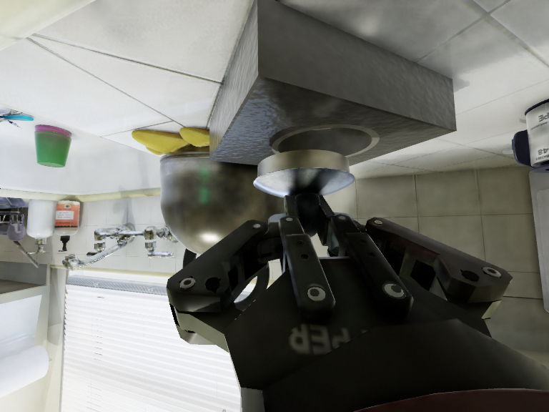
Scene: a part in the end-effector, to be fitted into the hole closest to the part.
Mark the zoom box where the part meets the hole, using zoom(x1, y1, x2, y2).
zoom(180, 70, 410, 300)
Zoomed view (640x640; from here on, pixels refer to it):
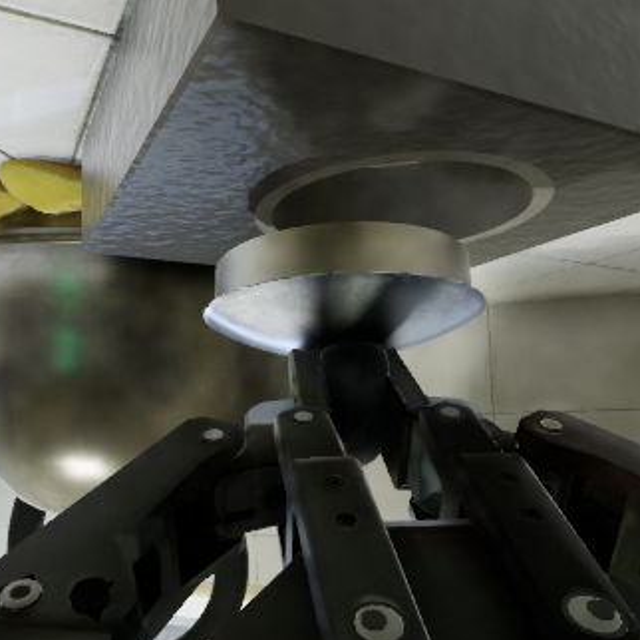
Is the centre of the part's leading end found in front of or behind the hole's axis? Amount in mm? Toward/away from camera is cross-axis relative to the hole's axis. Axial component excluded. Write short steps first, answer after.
Leading end at [339, 271], hole at [396, 214]
Gap along the axis ≈ 20.9 mm
Pushed straight in, it lands at [337, 197]
Its miss has a component of 21.4 px toward the viewer
Scale that way ≈ 1.2 px/mm
Offset = 21.4 / 1.2 = 17.8 mm
Answer: in front, 17.8 mm
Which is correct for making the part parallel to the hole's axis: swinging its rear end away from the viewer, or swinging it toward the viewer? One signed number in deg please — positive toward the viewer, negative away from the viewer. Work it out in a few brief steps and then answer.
If it were straight, the part would be seen about 76° from end-on
It's seen about 71° from end-on
Its rear end leans 76 - 71 = 5° toward the viewer, so its leading end points away from the viewer
Answer: -5
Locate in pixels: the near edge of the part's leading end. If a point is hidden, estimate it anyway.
[330, 222]
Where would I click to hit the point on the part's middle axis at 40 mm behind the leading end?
[343, 417]
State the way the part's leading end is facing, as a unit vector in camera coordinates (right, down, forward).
[-0.01, -0.99, 0.16]
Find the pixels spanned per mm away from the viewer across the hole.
1.1
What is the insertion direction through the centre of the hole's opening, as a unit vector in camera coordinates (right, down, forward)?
[-0.02, -1.00, 0.08]
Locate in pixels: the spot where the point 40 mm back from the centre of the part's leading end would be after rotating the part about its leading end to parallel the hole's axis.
[343, 417]
